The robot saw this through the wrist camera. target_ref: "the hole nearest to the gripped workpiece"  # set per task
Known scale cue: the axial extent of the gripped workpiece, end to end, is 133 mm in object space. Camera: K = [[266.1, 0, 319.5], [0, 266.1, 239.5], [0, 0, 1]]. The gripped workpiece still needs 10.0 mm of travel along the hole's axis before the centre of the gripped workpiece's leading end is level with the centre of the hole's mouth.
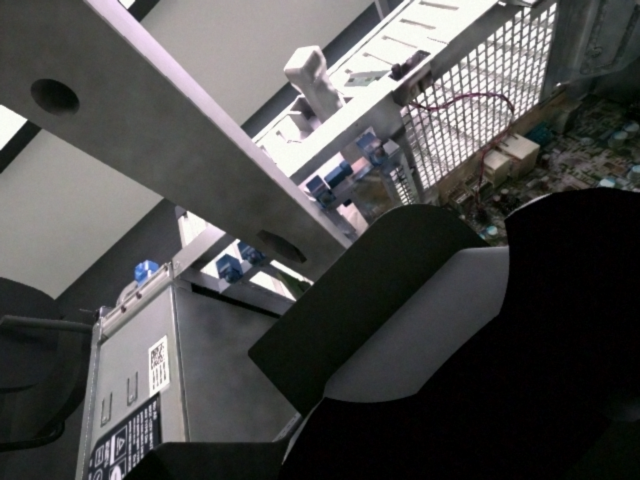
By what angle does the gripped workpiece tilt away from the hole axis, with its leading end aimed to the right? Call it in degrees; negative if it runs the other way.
-13
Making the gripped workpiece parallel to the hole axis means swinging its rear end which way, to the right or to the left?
Left
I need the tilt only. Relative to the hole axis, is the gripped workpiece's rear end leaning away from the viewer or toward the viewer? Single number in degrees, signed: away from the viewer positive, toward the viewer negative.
8
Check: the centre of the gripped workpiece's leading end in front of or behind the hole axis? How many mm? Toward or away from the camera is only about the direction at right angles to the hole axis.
Behind, 10 mm
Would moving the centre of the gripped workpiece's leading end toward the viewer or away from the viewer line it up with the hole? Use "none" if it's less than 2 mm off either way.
Toward
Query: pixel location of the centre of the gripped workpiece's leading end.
(294, 278)
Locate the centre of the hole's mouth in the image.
(284, 248)
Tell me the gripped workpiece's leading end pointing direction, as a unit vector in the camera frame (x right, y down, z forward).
[-0.62, -0.63, 0.46]
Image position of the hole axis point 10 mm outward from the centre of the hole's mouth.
(292, 265)
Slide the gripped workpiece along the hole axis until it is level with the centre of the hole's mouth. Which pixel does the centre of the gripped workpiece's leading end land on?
(286, 262)
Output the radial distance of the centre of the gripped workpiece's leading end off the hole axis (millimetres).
10 mm
